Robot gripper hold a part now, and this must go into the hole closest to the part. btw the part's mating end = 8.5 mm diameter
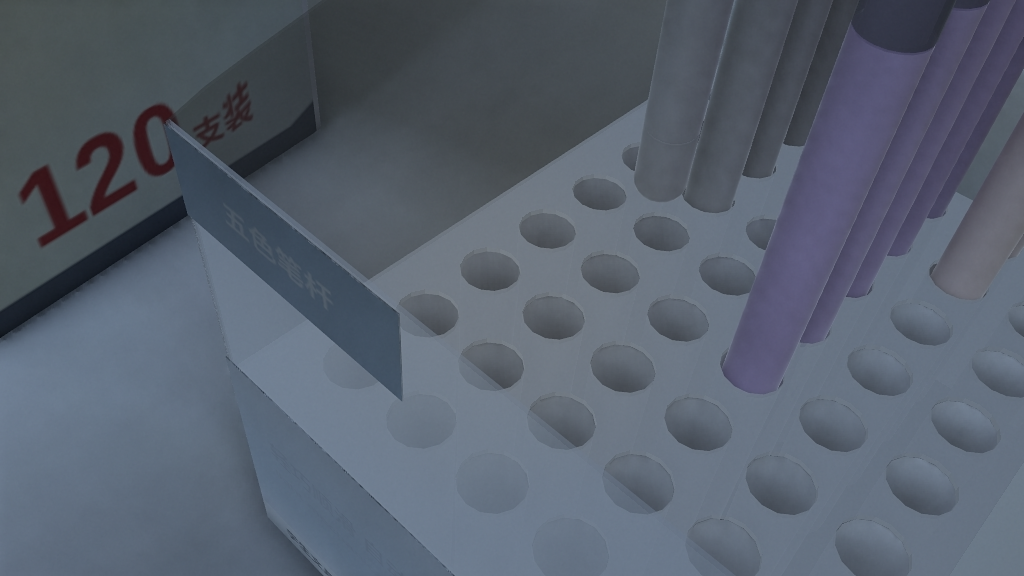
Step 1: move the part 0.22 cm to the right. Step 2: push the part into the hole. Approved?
Not yet. Tilt the part's top 6 deg further from the camera, pivoting on its lower end. Then make that move, and push it straight in.
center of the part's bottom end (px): (658, 186)
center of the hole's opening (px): (661, 231)
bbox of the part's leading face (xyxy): [632, 167, 684, 205]
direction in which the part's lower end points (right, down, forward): [-0.03, 0.61, 0.79]
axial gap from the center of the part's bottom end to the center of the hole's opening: 0.96 cm
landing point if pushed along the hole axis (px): (648, 229)
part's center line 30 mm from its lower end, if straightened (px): (697, 20)
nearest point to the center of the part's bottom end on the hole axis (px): (672, 187)
